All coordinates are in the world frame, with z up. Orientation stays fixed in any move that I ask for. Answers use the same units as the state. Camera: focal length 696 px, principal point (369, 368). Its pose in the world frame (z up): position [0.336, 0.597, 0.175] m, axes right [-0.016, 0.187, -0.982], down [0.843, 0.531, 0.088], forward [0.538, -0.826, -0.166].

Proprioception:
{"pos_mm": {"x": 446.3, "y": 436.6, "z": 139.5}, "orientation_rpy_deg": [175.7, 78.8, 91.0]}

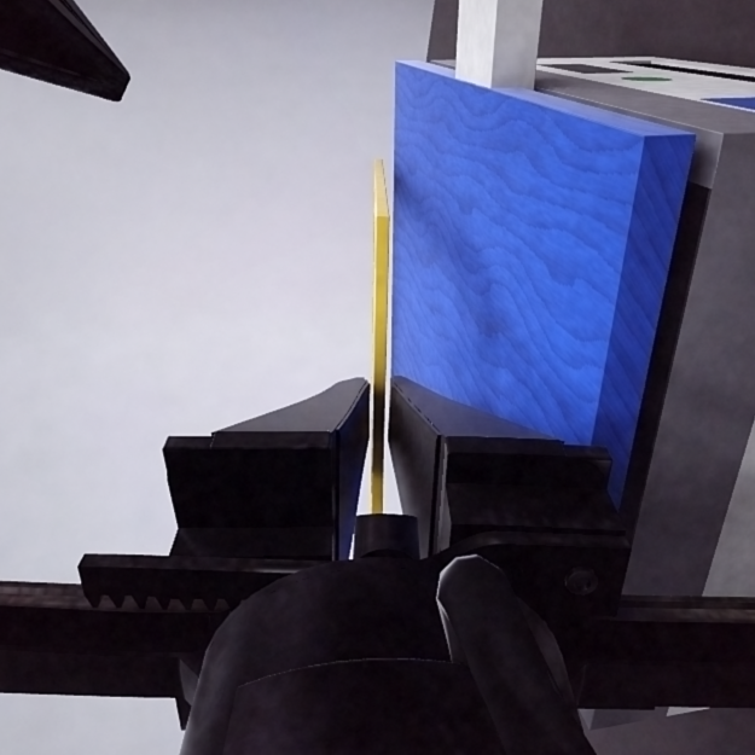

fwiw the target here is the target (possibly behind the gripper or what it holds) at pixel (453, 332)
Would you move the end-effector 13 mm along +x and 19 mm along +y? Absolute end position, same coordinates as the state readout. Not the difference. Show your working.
Now at {"x": 446.3, "y": 436.6, "z": 139.5}
Move by {"x": 13.0, "y": 19.0, "z": 0.0}
x: 446.3 + 13.0 = 459.3
y: 436.6 + 19.0 = 455.6
z: 139.5 + 0.0 = 139.5
So: {"x": 459.3, "y": 455.6, "z": 139.5}
